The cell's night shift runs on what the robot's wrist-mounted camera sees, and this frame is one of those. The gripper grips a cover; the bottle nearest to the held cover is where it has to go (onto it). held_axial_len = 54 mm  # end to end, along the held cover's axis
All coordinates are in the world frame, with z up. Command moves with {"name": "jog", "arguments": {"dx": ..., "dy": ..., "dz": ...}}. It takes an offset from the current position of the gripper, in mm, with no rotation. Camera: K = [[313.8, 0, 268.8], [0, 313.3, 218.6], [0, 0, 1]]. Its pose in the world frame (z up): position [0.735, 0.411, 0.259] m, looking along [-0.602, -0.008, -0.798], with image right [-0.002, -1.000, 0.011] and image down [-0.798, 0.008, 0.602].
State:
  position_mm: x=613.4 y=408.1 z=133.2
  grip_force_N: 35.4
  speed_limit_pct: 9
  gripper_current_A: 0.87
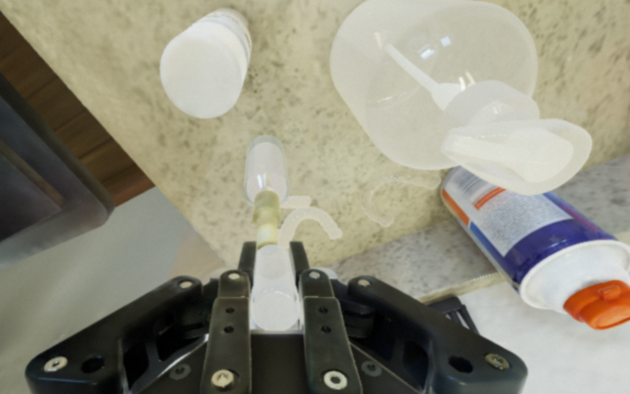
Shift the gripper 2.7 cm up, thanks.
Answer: {"name": "jog", "arguments": {"dx": 0.0, "dy": 0.0, "dz": 27.0}}
